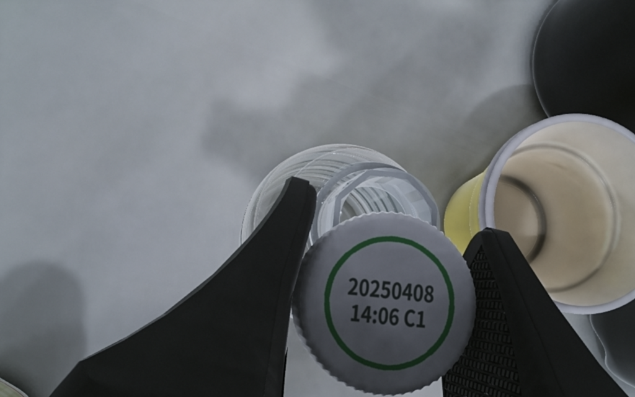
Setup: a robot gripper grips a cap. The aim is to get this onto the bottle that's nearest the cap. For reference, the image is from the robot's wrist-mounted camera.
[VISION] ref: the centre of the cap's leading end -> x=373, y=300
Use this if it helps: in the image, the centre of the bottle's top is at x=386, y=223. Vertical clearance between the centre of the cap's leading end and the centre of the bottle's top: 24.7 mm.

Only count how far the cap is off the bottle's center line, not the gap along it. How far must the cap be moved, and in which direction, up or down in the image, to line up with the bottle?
15.9 mm up

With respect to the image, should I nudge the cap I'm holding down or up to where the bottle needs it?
up

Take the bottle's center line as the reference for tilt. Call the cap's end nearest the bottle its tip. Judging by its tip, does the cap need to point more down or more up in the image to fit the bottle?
up

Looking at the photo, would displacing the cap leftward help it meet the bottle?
No

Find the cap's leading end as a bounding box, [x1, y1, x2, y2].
[291, 217, 454, 385]

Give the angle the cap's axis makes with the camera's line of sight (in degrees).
10.8°

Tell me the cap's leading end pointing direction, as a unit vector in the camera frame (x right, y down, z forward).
[-0.11, 0.12, 0.99]

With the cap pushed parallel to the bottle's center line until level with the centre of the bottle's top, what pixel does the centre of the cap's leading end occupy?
x=350, y=294

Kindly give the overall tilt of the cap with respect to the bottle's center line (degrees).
2.3°
